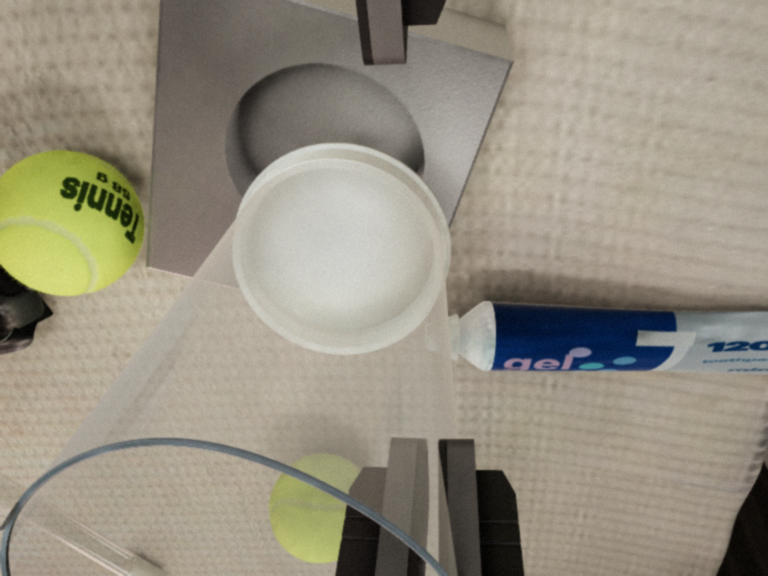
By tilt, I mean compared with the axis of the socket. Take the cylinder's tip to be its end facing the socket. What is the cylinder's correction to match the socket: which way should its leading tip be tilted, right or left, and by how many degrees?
Left, 4 degrees
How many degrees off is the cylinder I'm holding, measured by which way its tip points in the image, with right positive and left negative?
4°
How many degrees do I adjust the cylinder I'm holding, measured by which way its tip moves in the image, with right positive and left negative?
-4°
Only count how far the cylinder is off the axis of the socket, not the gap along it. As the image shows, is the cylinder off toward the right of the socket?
Yes
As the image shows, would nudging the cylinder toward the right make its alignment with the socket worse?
Yes
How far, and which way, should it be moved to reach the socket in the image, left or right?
14.0 mm left
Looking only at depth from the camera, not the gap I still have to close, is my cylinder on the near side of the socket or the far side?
It's on the far side.
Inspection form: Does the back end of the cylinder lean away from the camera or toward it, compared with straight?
The back end leans 11° toward the camera.
